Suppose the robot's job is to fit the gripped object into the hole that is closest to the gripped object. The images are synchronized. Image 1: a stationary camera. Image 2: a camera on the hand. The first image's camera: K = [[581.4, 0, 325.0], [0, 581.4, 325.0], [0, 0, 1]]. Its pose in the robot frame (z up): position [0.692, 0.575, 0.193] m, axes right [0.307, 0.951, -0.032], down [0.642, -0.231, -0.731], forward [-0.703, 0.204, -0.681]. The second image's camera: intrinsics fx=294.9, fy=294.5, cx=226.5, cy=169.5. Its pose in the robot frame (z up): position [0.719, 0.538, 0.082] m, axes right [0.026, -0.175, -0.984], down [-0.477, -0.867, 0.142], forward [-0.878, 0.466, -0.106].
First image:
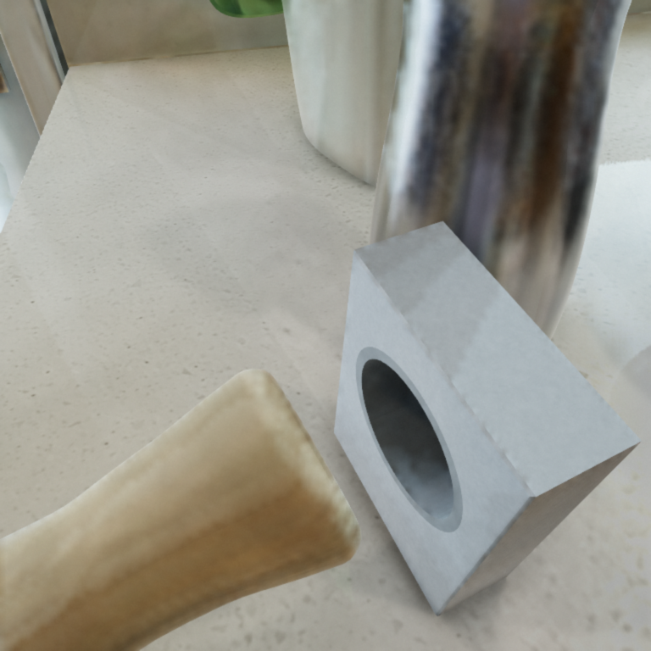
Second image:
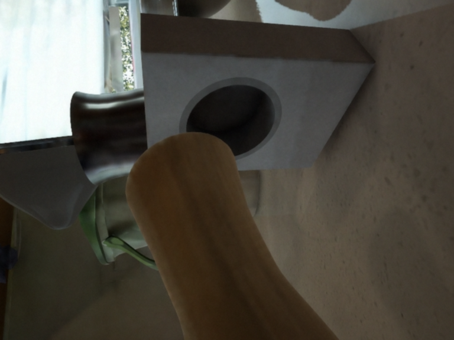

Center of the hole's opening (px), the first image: [402, 437]
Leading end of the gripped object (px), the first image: [315, 448]
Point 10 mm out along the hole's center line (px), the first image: [370, 451]
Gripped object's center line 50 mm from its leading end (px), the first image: [104, 577]
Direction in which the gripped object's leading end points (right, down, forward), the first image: [0.86, -0.50, 0.15]
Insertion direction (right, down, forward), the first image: [0.90, -0.32, 0.31]
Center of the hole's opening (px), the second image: [230, 126]
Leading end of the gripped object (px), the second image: [178, 171]
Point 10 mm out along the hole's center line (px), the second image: [235, 141]
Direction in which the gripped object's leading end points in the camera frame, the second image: [-0.40, -0.72, 0.56]
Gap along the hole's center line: 29.5 mm
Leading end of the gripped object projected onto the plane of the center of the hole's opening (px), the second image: [173, 118]
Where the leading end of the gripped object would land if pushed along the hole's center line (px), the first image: [429, 398]
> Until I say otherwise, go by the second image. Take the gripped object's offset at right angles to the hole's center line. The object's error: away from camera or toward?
Toward the camera.
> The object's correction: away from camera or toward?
Away from the camera.
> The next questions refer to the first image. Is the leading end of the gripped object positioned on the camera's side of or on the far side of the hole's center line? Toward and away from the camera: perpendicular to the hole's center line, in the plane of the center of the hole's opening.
Camera's side
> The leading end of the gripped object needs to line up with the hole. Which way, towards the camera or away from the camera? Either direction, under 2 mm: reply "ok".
Away
